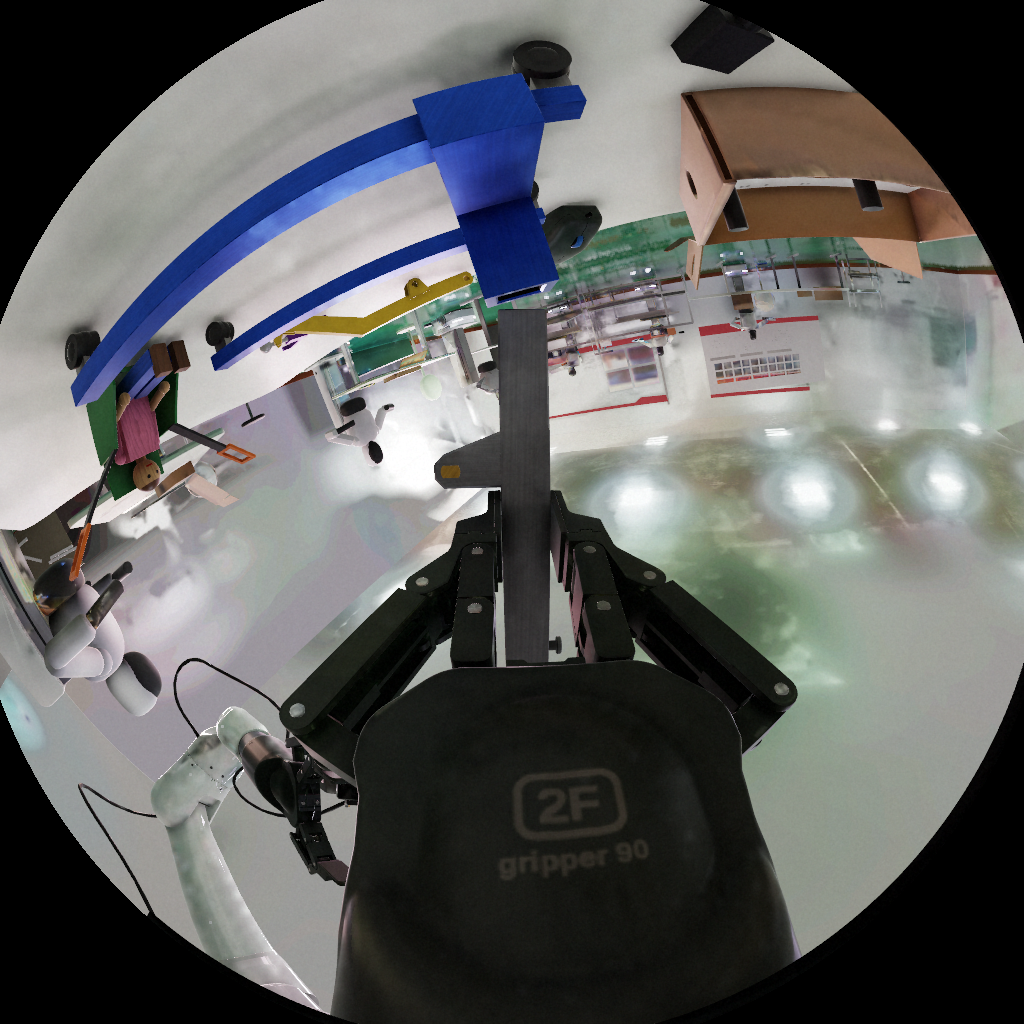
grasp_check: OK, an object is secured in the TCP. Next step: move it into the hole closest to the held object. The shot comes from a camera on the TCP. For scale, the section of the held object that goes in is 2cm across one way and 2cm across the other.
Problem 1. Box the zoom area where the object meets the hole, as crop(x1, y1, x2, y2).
crop(390, 240, 610, 460)
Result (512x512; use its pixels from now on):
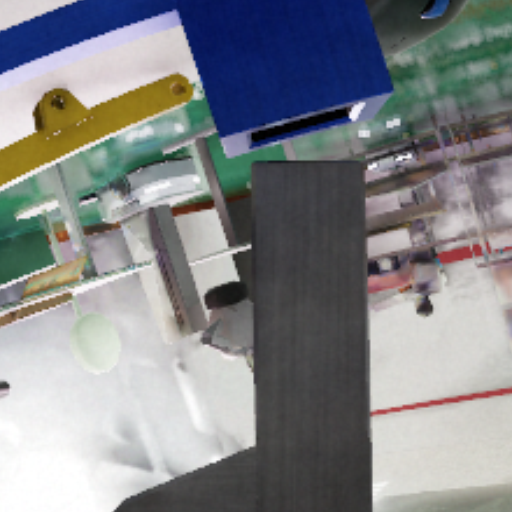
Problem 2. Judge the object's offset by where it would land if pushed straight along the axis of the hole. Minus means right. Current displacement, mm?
2.6 mm
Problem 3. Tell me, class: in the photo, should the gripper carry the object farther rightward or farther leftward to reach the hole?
It should carry it farther rightward.
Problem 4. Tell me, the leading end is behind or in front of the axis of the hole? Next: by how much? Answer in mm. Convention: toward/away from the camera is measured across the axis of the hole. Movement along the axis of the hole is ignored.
Unclear from this view: probably between 15.0 mm in front and 1.0 mm in front. I'd look again from closer, or from another side.
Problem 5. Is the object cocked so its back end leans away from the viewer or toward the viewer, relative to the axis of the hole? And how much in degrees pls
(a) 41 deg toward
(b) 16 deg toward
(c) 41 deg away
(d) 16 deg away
b
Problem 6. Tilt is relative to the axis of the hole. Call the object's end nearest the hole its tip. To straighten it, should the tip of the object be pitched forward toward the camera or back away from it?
The tip should be pitched forward toward the camera.
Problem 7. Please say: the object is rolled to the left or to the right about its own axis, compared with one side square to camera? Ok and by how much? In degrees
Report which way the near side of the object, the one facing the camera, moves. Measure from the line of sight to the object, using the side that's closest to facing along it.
3 deg right
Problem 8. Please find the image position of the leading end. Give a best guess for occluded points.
(305, 177)
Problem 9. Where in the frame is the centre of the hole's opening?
(303, 126)
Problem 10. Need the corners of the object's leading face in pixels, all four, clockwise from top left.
(250, 159), (364, 159), (354, 193), (252, 194)
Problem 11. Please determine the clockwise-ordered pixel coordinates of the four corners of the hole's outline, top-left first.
(249, 133), (362, 103), (351, 120), (251, 148)
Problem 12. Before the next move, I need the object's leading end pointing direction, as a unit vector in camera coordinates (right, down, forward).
[-0.02, -0.98, -0.18]
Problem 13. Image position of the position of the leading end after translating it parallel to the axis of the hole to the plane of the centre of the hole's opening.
(289, 126)
